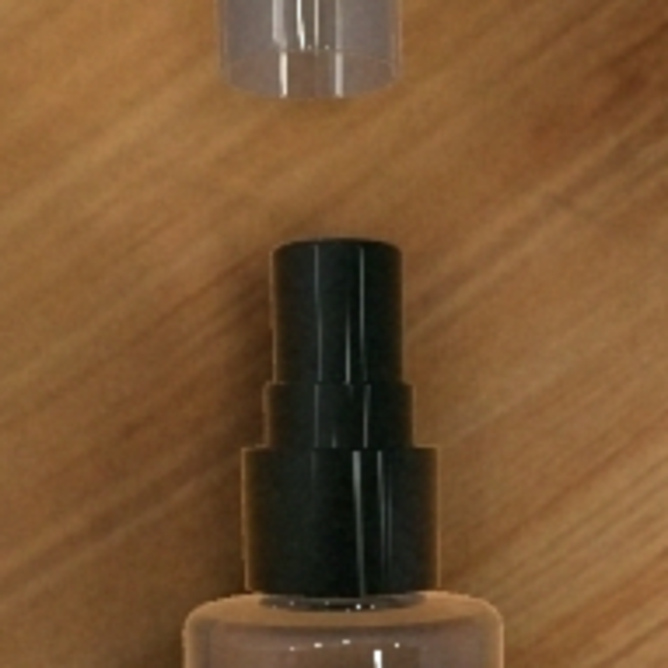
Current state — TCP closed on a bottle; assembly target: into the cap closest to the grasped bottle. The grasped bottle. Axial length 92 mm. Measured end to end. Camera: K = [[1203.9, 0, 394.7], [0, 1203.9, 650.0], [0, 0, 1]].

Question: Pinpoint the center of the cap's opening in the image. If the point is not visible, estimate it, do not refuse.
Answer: (310, 76)
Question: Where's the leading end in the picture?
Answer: (337, 247)
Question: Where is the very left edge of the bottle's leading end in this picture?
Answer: (270, 247)
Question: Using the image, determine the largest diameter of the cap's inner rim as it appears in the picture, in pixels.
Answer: 168 px
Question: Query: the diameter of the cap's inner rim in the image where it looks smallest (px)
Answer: 46 px
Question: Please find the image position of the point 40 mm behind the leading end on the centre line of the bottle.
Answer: (343, 607)
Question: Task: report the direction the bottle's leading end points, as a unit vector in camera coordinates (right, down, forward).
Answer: [-0.01, -0.99, -0.17]
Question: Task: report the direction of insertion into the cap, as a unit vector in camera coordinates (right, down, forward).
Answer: [-0.02, -0.98, -0.19]
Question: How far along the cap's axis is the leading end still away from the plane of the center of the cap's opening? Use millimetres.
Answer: 16.9 mm
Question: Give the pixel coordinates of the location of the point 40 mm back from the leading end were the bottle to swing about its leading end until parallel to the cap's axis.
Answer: (347, 606)
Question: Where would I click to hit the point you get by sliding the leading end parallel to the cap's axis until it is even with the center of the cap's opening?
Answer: (332, 82)
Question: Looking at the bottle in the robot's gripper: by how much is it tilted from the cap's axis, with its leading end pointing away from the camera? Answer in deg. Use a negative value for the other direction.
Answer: 1
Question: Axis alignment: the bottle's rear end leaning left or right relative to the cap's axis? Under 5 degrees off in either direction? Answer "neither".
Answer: neither
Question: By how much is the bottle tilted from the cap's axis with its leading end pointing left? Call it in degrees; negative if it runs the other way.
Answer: -1
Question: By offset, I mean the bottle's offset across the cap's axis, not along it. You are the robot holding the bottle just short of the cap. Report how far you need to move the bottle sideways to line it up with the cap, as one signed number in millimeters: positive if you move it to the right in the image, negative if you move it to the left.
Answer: -2.3 mm
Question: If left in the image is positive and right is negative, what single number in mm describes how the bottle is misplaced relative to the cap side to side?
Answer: -2.3 mm
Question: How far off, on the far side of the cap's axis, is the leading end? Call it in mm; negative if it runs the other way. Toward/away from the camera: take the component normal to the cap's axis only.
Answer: 2.6
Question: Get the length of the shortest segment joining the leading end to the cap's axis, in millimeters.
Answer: 3.5 mm
